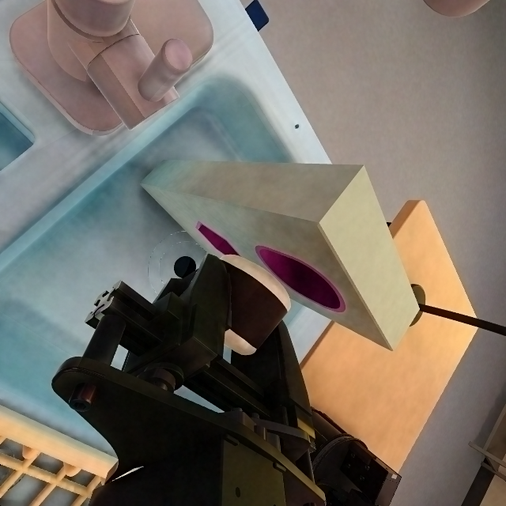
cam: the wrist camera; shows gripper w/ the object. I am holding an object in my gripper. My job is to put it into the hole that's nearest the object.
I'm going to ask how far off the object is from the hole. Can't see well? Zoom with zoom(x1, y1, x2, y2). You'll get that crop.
zoom(140, 120, 380, 360)
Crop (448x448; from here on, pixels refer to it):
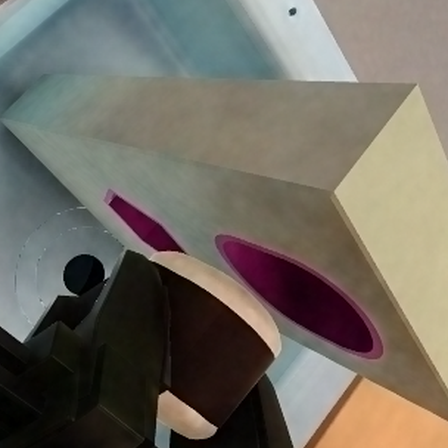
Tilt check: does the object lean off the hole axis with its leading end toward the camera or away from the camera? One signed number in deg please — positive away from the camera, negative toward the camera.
0
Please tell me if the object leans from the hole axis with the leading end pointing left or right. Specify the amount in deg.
Left, 1°
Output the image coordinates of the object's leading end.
[227, 287]
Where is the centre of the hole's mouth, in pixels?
[296, 297]
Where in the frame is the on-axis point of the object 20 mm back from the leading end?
[175, 354]
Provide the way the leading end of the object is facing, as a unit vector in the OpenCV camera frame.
[0.61, -0.76, 0.23]
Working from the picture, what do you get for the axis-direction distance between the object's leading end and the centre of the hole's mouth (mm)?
8 mm
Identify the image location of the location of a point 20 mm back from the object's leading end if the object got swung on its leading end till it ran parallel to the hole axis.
[175, 353]
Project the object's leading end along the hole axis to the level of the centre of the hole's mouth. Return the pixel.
[248, 261]
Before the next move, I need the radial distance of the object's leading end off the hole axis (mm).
15 mm
